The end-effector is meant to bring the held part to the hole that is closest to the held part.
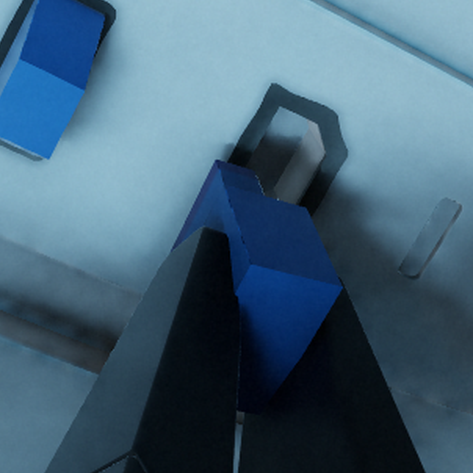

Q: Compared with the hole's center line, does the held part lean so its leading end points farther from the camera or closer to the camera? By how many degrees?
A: Closer, 9°
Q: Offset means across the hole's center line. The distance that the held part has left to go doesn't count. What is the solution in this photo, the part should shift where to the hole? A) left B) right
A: B
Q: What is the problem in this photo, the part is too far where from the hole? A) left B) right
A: A
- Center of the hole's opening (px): x=278, y=175
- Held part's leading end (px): x=216, y=216
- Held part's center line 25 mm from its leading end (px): x=255, y=335
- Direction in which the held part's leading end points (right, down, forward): [-0.26, -0.43, 0.86]
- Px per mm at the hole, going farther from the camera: 6.3
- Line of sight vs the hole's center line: 26°
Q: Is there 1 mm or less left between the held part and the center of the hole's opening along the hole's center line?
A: No
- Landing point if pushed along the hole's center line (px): x=210, y=195
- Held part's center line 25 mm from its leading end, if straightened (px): x=248, y=308
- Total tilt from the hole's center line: 9°
